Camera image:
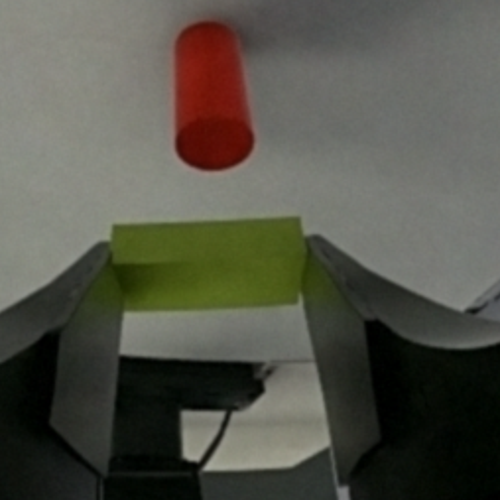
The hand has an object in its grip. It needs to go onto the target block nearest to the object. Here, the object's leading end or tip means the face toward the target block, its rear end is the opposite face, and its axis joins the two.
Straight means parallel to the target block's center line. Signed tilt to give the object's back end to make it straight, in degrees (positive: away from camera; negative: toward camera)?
+2°
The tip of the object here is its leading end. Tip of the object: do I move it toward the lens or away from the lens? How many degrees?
Toward the lens, 2°
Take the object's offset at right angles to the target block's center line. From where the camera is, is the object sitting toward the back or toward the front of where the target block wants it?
back
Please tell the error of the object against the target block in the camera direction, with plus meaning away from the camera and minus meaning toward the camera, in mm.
+10.5 mm
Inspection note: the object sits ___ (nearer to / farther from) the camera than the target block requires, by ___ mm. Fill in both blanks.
Farther from, 10.5 mm
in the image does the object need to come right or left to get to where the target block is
right
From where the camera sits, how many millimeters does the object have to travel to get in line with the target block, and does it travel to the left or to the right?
4.2 mm, to the right
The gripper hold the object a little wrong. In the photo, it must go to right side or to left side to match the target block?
Right side
